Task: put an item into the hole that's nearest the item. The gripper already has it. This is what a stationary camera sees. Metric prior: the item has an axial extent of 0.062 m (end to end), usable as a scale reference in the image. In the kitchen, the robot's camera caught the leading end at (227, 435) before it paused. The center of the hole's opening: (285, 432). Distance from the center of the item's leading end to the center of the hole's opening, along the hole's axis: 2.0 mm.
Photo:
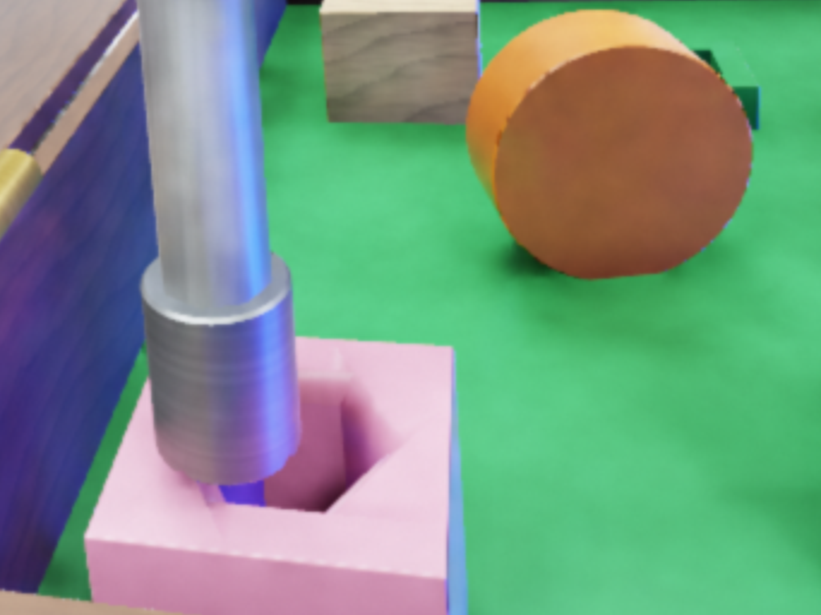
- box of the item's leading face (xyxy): [155, 388, 301, 488]

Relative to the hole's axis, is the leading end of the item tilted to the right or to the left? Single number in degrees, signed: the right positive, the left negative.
-1
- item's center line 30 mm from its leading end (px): (200, 78)
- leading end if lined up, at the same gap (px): (283, 410)

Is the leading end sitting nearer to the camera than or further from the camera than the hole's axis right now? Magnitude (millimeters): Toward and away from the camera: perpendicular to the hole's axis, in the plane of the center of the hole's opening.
nearer, 2.4 mm

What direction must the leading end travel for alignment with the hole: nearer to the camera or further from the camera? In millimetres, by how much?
further, 2.4 mm
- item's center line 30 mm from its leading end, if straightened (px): (190, 77)
